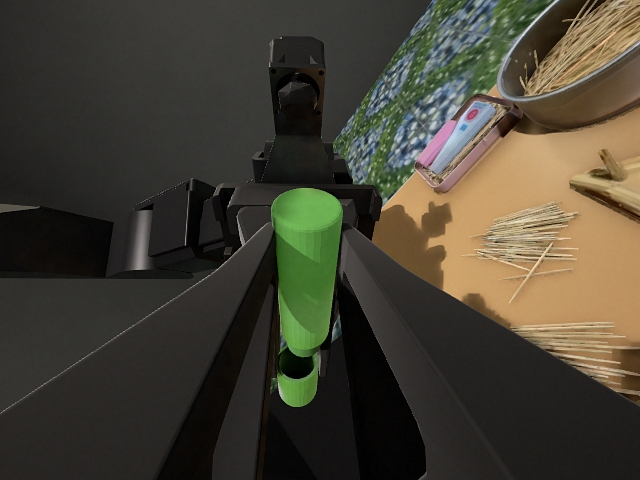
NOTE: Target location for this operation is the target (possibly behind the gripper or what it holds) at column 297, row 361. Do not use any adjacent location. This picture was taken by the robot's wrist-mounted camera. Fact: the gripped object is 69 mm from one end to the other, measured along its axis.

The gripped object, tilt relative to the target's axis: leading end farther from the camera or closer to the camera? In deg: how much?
farther, 4°
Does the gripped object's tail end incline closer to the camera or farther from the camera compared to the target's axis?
closer
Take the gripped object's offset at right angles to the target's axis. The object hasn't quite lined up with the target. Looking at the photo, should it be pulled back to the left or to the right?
It should be pulled back to the left.
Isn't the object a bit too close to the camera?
No
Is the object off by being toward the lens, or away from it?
Away from the lens, 1.5 mm.
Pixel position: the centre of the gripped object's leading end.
(304, 340)
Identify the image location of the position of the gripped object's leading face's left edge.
(287, 340)
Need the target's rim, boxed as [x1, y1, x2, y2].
[279, 344, 315, 378]
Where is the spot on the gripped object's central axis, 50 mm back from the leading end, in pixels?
(306, 255)
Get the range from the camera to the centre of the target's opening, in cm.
13.8 cm
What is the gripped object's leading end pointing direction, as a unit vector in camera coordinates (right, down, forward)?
[-0.04, 0.75, 0.66]
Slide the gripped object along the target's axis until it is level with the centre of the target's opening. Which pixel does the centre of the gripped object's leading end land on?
(304, 357)
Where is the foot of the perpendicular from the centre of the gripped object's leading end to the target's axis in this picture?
(297, 343)
